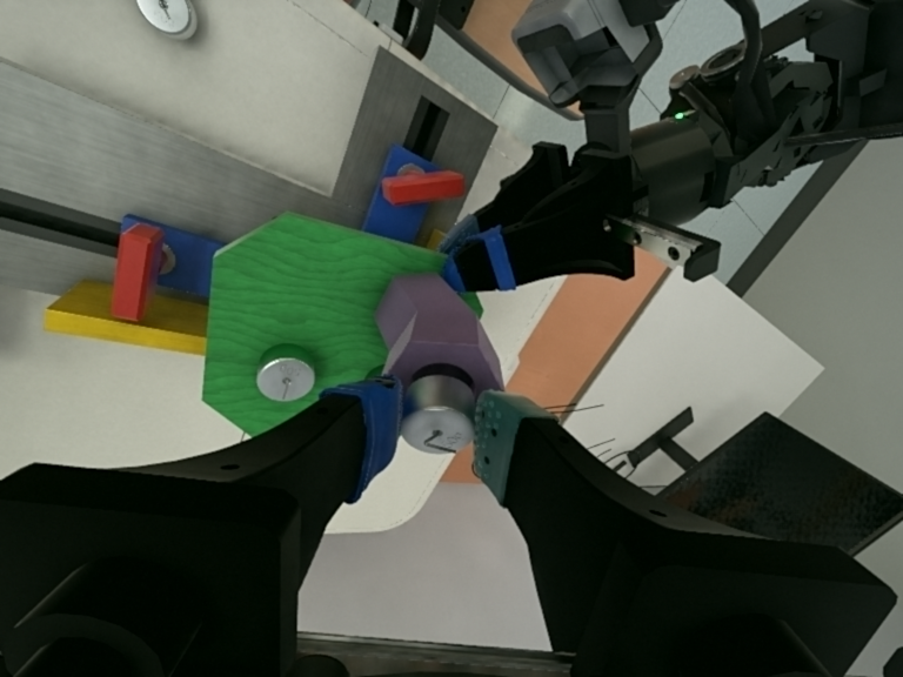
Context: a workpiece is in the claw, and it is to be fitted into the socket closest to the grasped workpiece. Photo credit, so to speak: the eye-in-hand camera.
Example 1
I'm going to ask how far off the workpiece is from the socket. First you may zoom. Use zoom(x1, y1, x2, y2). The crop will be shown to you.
zoom(350, 340, 480, 470)
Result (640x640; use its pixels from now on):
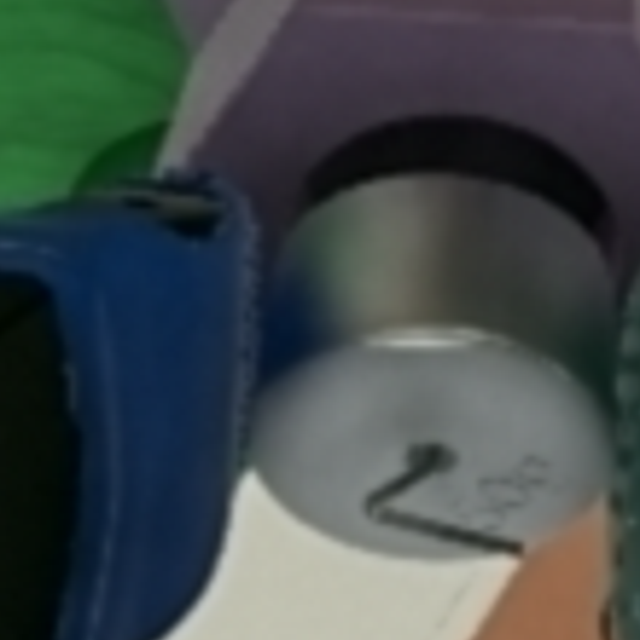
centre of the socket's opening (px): (451, 256)
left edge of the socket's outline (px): (280, 242)
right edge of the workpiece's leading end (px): (612, 303)
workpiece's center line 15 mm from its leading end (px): (430, 462)
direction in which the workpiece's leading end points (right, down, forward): [0.03, -0.62, 0.78]
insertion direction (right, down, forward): [0.02, -0.48, 0.88]
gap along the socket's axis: 4.6 mm
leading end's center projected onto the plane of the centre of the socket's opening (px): (445, 252)
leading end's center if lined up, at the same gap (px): (448, 294)
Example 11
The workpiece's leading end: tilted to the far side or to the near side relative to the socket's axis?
near side
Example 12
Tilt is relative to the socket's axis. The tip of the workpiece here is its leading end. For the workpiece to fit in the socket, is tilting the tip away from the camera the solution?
Yes
